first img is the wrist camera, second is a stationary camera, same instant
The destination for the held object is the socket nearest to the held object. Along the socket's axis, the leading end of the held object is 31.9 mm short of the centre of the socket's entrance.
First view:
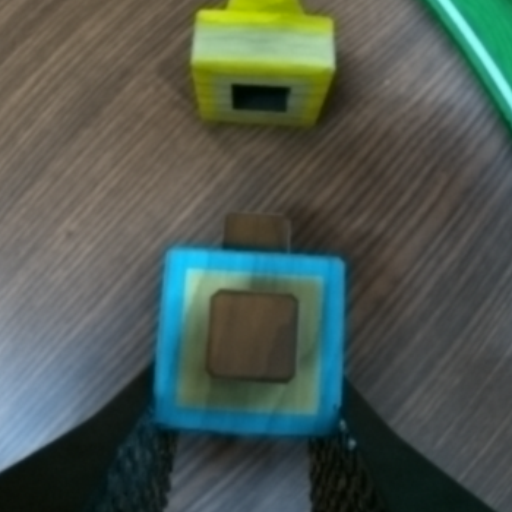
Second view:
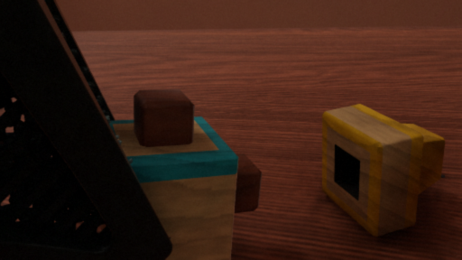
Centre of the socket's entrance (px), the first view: (260, 98)
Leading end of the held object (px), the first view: (256, 221)
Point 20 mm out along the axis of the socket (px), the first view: (256, 175)
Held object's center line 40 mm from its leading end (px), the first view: (245, 412)
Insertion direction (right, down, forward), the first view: [0.06, -0.99, 0.13]
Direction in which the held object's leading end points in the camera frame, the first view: [0.06, -0.96, 0.28]
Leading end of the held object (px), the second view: (253, 181)
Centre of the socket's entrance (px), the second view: (346, 171)
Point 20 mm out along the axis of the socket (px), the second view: (289, 186)
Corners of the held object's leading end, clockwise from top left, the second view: (246, 151), (264, 169), (260, 213), (243, 191)
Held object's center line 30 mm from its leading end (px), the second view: (150, 191)
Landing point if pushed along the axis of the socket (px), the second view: (347, 158)
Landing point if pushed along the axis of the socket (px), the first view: (262, 89)
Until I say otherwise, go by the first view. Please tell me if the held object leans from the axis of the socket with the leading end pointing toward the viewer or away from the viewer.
Away
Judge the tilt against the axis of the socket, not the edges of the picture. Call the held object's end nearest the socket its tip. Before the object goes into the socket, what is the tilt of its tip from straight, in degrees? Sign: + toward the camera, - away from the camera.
-9°
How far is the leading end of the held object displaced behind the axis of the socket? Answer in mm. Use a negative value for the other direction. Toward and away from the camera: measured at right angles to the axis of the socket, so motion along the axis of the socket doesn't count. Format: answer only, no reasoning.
-5.0
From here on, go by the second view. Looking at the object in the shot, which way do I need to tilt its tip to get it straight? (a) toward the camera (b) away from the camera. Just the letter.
a
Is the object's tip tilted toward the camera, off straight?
No.
